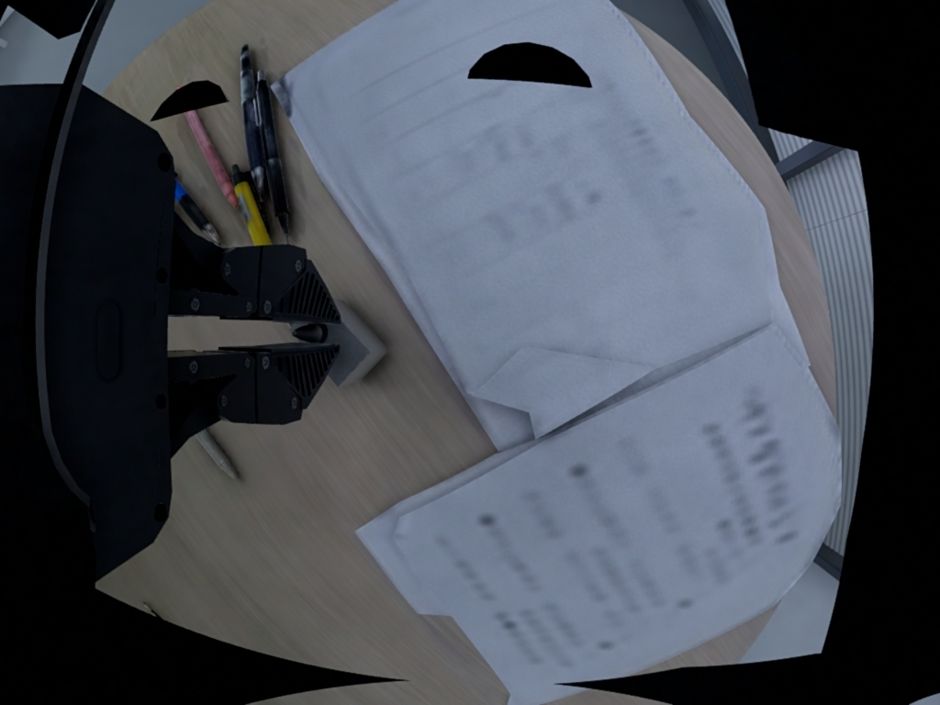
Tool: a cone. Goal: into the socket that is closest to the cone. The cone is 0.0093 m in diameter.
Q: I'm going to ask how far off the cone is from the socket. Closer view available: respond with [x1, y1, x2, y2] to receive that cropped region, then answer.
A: [280, 260, 390, 370]
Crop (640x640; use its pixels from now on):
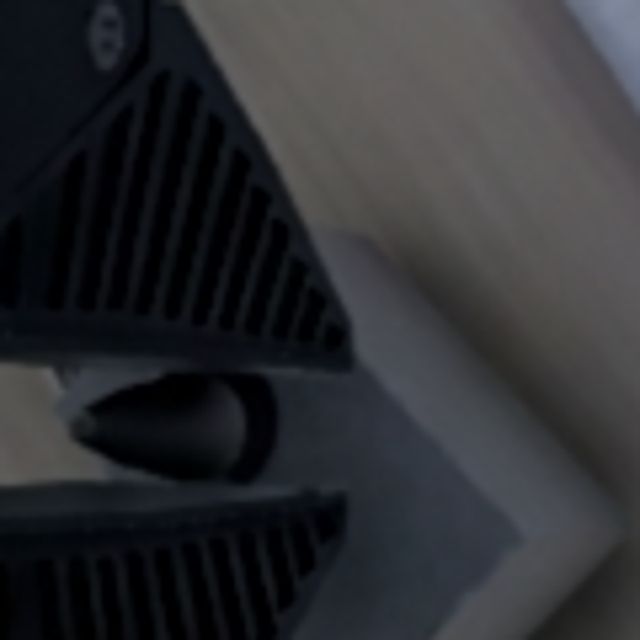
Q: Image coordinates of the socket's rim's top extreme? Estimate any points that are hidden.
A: (213, 346)
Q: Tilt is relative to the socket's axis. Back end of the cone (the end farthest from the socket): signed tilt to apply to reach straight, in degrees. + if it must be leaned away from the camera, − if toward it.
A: -3°
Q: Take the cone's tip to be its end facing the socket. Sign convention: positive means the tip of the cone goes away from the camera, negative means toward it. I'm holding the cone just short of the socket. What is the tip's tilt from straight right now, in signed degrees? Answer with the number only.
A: -3
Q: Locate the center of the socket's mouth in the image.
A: (211, 421)
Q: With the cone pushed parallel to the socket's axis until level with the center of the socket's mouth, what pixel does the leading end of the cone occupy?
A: (272, 428)
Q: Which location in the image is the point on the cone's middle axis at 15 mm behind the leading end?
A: (110, 427)
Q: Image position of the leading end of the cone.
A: (198, 428)
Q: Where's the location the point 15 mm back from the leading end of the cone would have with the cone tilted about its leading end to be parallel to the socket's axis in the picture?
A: (118, 427)
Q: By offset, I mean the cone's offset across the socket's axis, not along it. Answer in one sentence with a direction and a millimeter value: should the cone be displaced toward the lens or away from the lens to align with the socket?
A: It should be displaced 6.4 mm away from the lens.
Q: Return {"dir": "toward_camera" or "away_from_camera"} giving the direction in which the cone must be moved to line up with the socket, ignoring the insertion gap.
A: {"dir": "away_from_camera"}
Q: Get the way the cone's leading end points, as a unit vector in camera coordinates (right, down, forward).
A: [0.14, -0.03, 0.99]
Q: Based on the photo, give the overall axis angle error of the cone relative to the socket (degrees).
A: 3
